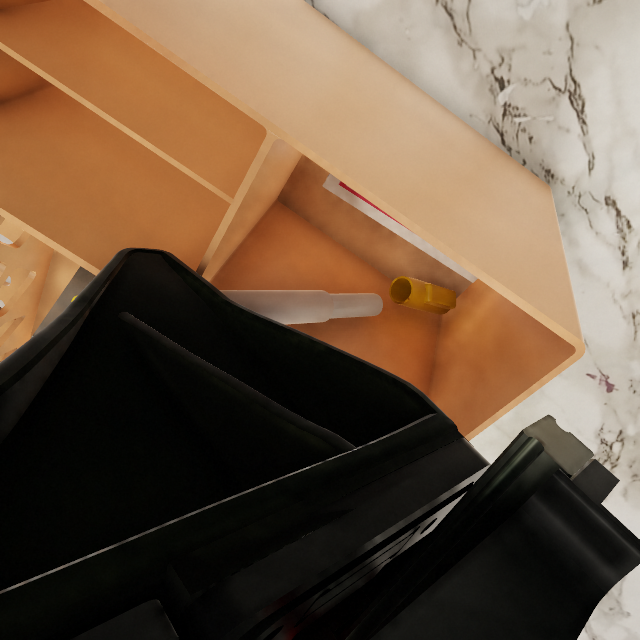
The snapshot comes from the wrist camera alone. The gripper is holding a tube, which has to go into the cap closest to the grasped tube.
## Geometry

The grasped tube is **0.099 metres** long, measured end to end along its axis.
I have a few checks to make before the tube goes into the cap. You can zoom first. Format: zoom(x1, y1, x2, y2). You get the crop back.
zoom(300, 220, 430, 350)
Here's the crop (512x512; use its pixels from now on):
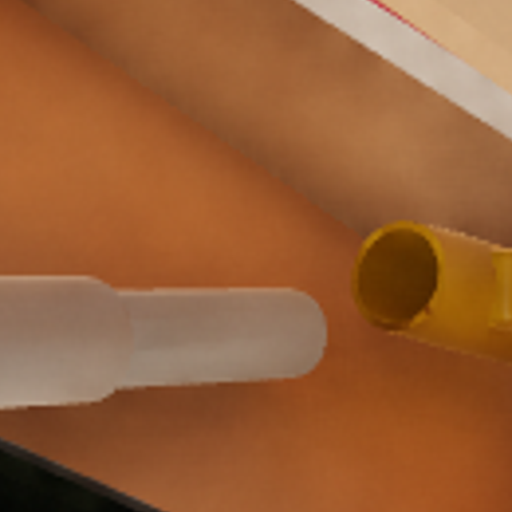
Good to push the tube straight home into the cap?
No. Swing the tube's tail end 9° toward the top of the picture, pivoting on its leading end. Move the tube 7.1 mm toward the top of the picture and 3.4 mm toward the viewer. Then slide it straight in.
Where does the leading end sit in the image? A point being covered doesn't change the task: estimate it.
(290, 333)
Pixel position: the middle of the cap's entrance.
(398, 276)
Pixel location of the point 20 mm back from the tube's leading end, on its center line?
(137, 338)
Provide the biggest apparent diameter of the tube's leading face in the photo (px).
89
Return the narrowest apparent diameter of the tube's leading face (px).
71
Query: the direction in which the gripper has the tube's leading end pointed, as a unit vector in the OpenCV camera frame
[0.68, -0.04, 0.74]
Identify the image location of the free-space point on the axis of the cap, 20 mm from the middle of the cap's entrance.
(262, 237)
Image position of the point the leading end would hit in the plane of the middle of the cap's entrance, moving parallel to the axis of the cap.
(346, 346)
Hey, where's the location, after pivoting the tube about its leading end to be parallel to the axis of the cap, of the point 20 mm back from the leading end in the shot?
(142, 299)
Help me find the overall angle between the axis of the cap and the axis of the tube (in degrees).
9
